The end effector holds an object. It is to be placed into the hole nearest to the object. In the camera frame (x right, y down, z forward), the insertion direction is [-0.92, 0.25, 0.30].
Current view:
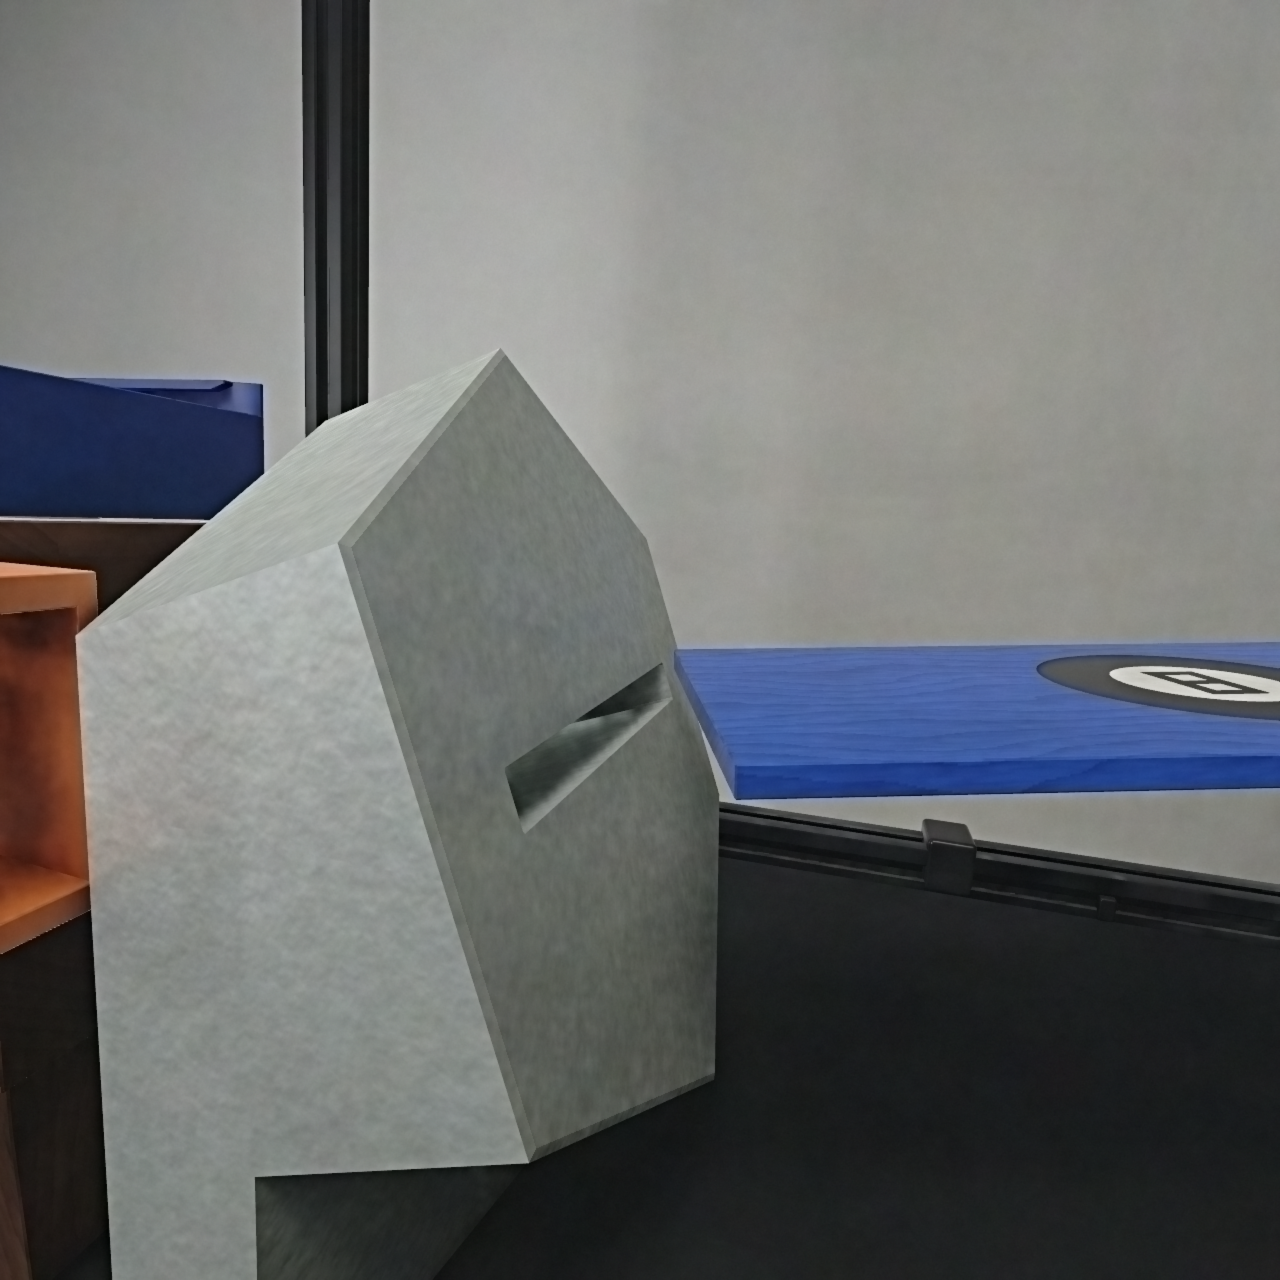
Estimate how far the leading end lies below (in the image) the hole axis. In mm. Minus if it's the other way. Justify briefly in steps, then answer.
Leading end at x=695, y=702, hole at x=613, y=723
Gap along the axis ≈ 16.6 mm
Pushed straight in, it lands at x=613, y=722
Its miss has a component of 1.2 px toward the top of the picture
Scale that way ≈ 5.27 px/mm
Offset = 1.2 / 5.27 = 0.2 mm
So: -0.2
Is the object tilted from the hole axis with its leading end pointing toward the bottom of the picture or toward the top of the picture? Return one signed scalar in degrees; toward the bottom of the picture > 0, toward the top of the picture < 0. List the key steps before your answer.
Leading end at x=695, y=702
50 mm back along its center line: x=960, y=698
If it were straight, that would be at x=981, y=635
The difference has a component of 60.8 px toward the bottom of the picture
At about 5.72 px/mm, that's 60.8 / 5.72 = 10.6 mm
Its rear end leans asin(10.6 / 50) = 12° that way, so its leading end points toward the top of the picture
So: -12
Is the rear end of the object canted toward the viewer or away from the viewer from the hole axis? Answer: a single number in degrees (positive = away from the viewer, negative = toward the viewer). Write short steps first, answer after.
If it were straight, the object would be seen about 76° from end-on
It's seen about 97° from end-on
Its rear end leans 97 - 76 = 21° away from the viewer, so its leading end points toward the viewer
So: 21
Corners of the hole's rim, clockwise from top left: x=503, y=768, x=662, y=662, x=672, y=699, x=523, y=834
